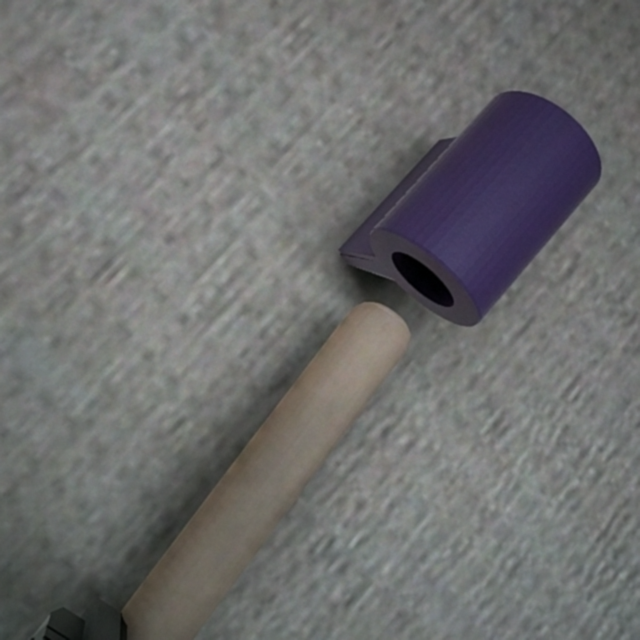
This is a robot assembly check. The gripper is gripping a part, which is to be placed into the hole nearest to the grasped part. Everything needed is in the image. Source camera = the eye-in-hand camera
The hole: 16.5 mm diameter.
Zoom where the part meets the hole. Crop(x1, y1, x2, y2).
crop(220, 210, 520, 510)
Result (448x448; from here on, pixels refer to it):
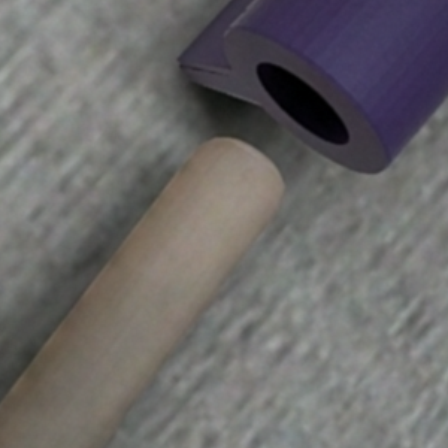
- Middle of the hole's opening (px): (301, 104)
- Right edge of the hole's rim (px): (347, 143)
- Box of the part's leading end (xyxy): [220, 129, 290, 182]
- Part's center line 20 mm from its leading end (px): (174, 266)
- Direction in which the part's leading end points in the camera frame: [0.59, -0.79, 0.17]
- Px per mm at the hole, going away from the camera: 2.2
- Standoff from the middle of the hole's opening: 7.7 mm
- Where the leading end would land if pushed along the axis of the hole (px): (288, 117)
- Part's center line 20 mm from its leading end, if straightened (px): (164, 258)
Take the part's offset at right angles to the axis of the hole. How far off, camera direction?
9.0 mm too far from the camera.
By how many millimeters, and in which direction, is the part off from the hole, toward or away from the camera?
9.0 mm away from the camera
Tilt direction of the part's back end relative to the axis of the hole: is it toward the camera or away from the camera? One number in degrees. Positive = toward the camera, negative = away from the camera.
0
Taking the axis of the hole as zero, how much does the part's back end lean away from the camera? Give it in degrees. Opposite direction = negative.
0
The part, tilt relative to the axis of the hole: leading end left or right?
Left
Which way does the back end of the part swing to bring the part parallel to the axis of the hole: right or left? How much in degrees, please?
5 deg left
